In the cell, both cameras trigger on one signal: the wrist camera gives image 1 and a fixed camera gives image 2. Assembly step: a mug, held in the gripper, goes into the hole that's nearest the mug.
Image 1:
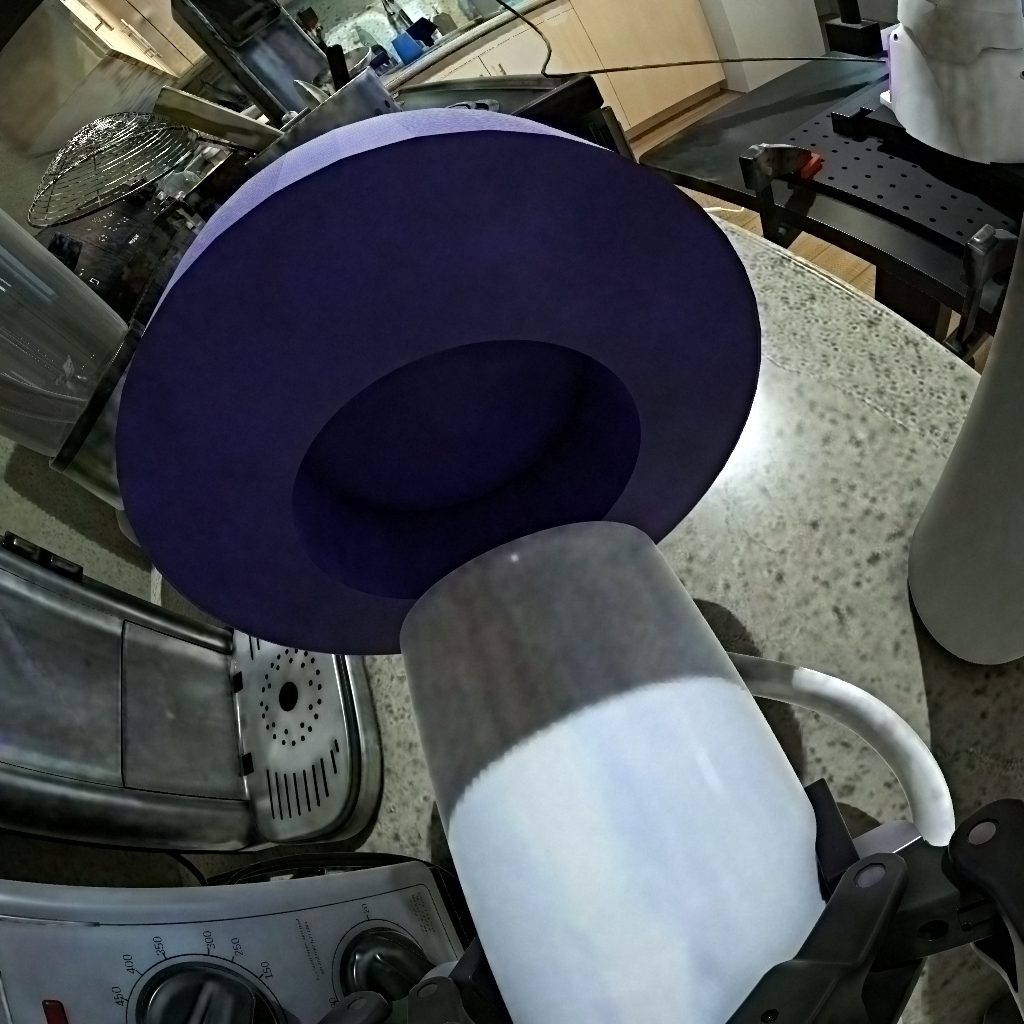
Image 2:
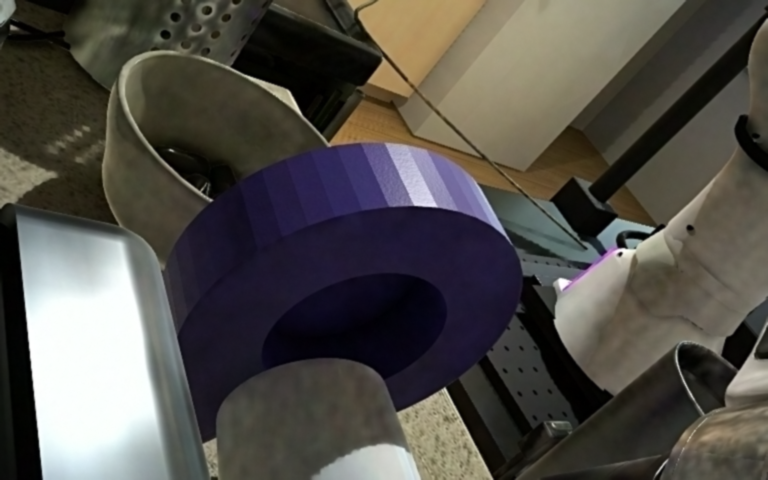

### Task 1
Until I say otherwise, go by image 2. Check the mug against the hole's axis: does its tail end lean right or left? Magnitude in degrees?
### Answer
Left, 4°

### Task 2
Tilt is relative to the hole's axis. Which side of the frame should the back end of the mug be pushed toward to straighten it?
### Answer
Right

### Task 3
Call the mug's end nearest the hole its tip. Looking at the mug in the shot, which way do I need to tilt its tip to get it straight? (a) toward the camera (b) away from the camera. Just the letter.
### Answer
b

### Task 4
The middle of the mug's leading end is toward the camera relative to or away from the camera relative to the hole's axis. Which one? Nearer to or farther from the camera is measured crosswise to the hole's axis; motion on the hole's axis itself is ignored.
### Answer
Away

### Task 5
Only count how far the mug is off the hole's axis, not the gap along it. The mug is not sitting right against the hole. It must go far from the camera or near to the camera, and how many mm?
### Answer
Near to the camera, by 18.4 mm.
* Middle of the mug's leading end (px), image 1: (527, 595)
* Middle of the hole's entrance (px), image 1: (477, 499)
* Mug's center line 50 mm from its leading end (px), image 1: (601, 771)
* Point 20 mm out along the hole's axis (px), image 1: (506, 573)
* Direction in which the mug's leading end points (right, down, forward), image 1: [-0.34, -0.78, 0.51]
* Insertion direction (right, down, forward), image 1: [-0.33, -0.75, 0.58]
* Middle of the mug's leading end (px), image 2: (301, 400)
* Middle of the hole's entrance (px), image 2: (356, 338)
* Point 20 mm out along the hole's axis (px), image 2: (370, 377)
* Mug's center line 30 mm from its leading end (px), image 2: (315, 466)
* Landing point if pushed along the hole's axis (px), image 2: (296, 383)
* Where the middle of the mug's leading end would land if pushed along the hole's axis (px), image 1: (516, 568)
